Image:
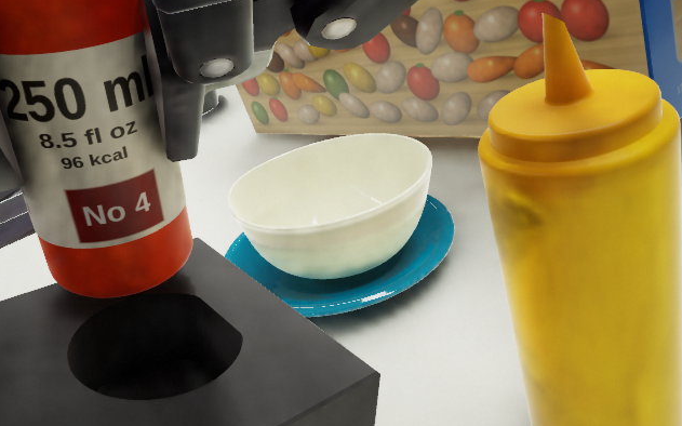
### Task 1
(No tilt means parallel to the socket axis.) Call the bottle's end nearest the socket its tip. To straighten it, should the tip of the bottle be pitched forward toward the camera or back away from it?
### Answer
The tip should be pitched forward toward the camera.
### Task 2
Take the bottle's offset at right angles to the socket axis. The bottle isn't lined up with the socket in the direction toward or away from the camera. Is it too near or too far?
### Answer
Too far
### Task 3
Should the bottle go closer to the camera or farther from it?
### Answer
Closer
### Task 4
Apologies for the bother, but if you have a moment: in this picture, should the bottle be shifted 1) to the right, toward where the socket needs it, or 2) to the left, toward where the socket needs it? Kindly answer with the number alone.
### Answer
1
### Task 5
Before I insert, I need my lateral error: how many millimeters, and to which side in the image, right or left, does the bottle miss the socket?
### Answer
4.7 mm, left
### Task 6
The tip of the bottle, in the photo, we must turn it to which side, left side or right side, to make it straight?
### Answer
left
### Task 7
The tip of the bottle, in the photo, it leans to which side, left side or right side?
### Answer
right
